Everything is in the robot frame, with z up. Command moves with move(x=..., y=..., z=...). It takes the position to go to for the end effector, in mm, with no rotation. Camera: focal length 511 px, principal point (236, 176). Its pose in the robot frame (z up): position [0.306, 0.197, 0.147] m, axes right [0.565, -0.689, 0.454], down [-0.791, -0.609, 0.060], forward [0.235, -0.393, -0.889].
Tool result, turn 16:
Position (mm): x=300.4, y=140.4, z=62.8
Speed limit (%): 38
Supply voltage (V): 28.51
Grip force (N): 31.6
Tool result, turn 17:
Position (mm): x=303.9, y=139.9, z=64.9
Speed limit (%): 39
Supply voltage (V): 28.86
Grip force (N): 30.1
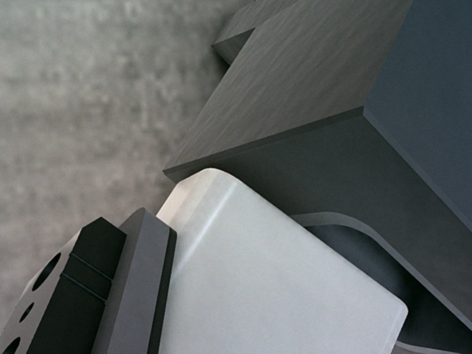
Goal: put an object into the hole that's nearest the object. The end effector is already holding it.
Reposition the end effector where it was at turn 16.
move(x=300.4, y=140.4, z=62.8)

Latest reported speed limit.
39%

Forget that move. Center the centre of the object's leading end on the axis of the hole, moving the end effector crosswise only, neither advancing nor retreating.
move(x=305.1, y=116.9, z=70.0)
